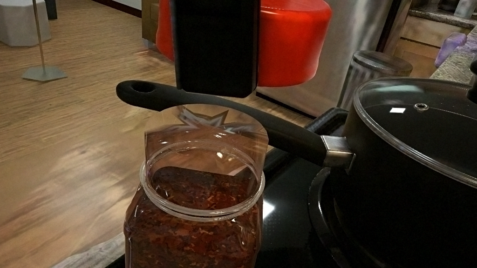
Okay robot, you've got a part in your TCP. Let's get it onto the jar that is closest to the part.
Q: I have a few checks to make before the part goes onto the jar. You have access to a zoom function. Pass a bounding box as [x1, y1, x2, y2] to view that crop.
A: [80, 0, 330, 250]
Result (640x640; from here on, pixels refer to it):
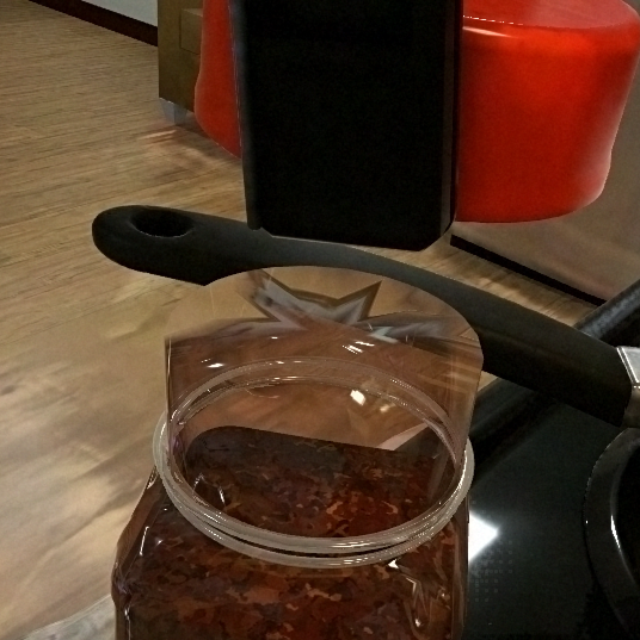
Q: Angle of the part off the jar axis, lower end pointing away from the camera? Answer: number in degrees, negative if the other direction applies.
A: +1
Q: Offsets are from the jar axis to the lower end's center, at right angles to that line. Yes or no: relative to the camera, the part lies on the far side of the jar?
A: No
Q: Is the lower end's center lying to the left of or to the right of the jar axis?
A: Right
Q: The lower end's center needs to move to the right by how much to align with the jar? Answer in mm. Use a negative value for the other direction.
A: -7.4
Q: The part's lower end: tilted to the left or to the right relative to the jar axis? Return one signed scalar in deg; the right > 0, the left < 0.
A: -2
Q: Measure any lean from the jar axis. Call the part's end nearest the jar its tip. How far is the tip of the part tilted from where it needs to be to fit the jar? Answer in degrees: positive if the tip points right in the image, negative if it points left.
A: -2°
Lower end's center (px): [403, 136]
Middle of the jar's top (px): [328, 334]
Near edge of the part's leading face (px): [399, 217]
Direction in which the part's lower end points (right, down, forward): [-0.17, 0.84, 0.51]
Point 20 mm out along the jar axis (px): [340, 218]
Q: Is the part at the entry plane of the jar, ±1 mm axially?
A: No
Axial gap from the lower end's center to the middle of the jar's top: 34.8 mm
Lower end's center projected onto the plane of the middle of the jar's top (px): [373, 352]
